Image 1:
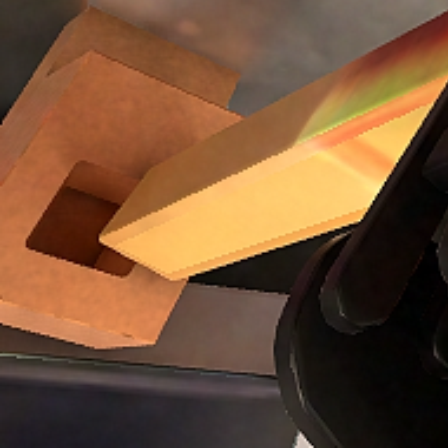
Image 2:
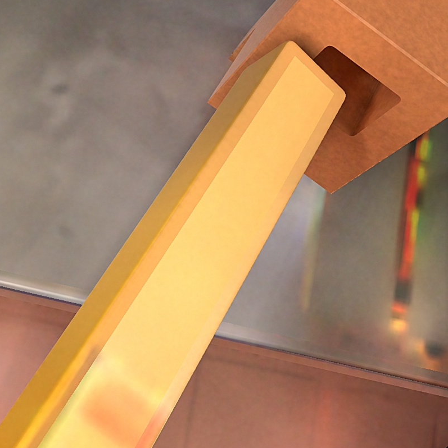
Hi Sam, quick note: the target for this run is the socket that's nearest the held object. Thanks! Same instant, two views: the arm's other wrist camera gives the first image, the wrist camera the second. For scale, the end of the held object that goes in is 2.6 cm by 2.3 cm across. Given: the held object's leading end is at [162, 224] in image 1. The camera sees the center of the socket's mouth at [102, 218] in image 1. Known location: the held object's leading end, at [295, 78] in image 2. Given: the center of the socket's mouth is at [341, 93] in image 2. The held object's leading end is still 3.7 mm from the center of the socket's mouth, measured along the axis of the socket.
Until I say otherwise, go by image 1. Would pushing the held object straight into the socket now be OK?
Not yet. Tilt the held object's tail end 4° toward the bottom of the picture and 3° to the near side, pivoting on its leading end. Twist it 9° counterclockwise, as seen from its tail end. Move the held object 6 mm toward the top of the picture and 13 mm to the near side. Then guide it straight in.
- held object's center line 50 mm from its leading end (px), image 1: [250, 187]
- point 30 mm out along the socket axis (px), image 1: [145, 206]
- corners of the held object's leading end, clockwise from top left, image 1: [151, 166], [223, 209], [174, 283], [93, 241]
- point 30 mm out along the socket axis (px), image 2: [304, 161]
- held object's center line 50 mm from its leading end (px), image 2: [219, 201]
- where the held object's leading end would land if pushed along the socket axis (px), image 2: [300, 71]
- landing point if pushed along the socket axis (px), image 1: [157, 225]
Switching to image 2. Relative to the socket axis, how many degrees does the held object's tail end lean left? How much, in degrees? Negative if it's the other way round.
1
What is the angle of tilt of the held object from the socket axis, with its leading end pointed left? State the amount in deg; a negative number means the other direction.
-1
